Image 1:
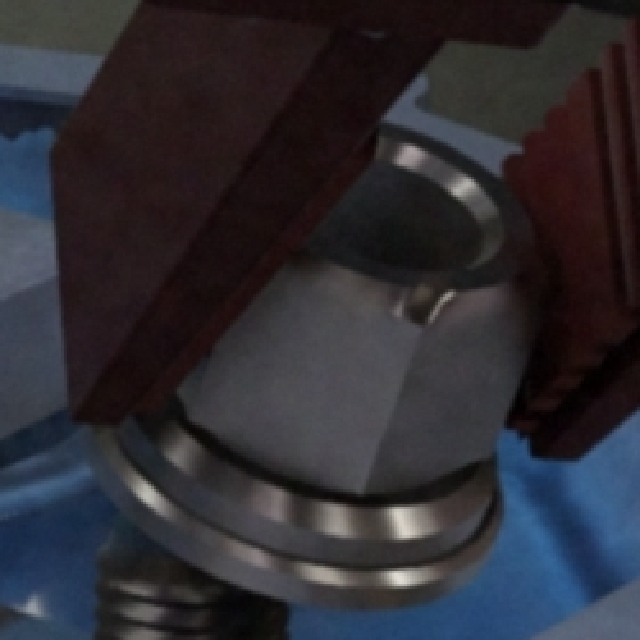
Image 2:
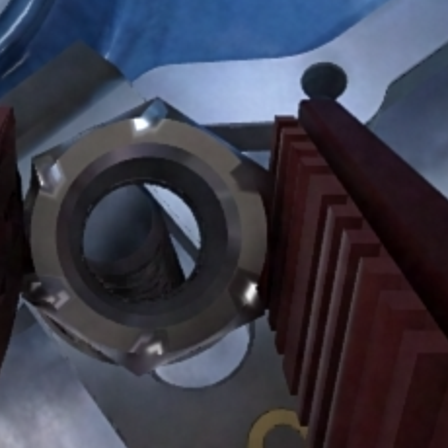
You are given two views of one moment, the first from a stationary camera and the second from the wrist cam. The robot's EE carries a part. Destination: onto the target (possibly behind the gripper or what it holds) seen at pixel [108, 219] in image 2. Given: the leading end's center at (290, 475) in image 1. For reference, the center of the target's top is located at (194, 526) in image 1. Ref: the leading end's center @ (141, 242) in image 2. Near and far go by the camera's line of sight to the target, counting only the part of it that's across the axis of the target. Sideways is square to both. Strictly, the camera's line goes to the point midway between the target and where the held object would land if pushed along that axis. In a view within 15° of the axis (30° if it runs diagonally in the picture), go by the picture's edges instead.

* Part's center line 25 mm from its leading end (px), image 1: (388, 200)
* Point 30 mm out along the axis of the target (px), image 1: (202, 147)
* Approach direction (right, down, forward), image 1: [-0.06, 0.92, 0.38]
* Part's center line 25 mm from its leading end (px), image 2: (148, 235)
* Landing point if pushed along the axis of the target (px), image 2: (147, 254)
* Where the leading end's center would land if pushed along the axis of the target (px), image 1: (288, 545)
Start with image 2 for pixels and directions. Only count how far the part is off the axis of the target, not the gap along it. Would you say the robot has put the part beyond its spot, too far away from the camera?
No
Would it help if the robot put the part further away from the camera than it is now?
Yes
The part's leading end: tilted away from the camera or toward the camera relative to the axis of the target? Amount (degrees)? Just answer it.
Away, 19.1°
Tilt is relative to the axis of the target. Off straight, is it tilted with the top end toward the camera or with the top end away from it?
Top toward
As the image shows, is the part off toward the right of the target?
Yes
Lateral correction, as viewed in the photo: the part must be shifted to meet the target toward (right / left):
Left
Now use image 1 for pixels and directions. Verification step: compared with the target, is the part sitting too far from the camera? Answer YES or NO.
NO
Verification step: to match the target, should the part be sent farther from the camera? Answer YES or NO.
YES
